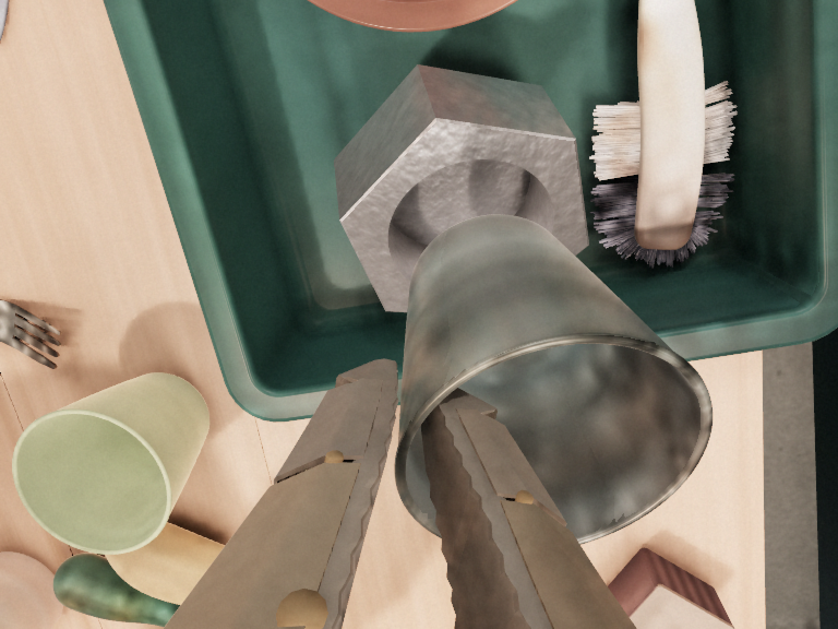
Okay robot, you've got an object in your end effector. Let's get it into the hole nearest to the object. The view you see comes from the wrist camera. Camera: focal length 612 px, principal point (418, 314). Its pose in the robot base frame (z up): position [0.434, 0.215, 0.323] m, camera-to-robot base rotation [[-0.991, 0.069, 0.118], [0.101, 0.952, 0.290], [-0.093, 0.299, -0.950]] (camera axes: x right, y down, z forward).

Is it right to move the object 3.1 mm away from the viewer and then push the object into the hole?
Not yet. Swing the object's rear end 9° away from the viewer, pivoting on its leading end. Then make that move, and slide it straight in.
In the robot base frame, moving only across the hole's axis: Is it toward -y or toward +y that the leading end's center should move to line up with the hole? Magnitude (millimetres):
+y, 2.6 mm
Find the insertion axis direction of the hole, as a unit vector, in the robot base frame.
[0.18, -0.48, -0.86]
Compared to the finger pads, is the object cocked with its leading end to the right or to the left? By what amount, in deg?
left, 5°
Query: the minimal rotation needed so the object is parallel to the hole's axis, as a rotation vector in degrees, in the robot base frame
[-9, -1, -1]
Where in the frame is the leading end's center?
(487, 282)
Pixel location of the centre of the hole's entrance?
(471, 234)
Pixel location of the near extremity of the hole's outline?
(448, 165)
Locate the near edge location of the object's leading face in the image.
(465, 217)
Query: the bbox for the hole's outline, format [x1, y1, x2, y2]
[388, 159, 553, 295]
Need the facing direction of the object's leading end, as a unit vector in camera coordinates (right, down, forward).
[-0.11, -0.59, 0.80]
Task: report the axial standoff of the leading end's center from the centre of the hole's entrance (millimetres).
31.3 mm
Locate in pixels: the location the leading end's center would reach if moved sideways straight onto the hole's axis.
(490, 288)
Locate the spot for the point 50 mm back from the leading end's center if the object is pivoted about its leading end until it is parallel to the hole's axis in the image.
(526, 394)
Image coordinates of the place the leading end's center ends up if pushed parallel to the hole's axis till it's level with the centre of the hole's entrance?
(469, 228)
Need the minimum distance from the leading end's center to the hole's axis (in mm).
3.1 mm
